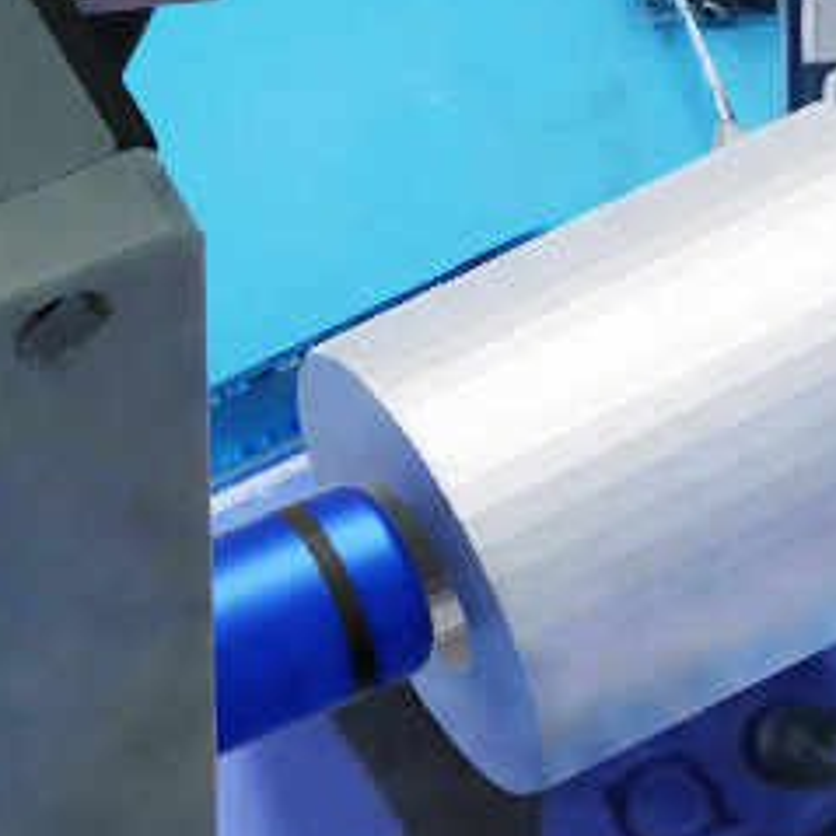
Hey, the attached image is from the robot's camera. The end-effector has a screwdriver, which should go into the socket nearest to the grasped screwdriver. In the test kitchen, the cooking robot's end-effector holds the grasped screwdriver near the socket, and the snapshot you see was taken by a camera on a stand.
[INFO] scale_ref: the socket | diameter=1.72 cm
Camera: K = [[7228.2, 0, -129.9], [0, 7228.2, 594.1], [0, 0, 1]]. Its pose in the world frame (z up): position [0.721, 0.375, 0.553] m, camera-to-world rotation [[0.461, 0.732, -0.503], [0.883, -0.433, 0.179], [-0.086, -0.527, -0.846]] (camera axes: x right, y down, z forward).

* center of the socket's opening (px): (417, 574)
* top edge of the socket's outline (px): (369, 478)
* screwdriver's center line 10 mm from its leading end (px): (284, 617)
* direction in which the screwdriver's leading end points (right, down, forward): [0.91, -0.37, 0.19]
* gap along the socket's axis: 3.2 mm
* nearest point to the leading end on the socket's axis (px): (382, 591)
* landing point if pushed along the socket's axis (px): (432, 552)
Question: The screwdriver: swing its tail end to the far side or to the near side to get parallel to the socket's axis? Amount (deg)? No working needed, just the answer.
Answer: far side, 1°
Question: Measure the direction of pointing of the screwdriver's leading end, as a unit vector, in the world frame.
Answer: [0.05, 1.00, -0.04]
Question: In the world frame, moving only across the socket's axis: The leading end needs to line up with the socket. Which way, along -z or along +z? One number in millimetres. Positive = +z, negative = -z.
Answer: -7.1
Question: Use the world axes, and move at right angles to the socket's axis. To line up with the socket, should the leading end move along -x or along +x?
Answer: -x
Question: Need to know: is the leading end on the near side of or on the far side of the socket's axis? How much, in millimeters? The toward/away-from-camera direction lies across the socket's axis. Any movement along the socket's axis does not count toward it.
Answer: near side, 7.6 mm
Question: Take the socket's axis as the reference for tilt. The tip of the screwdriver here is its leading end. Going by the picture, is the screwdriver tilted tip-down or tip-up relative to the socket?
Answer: tip-down
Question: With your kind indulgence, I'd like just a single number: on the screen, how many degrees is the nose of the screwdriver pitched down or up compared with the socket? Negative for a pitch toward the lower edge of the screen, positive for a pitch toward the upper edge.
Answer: -4°
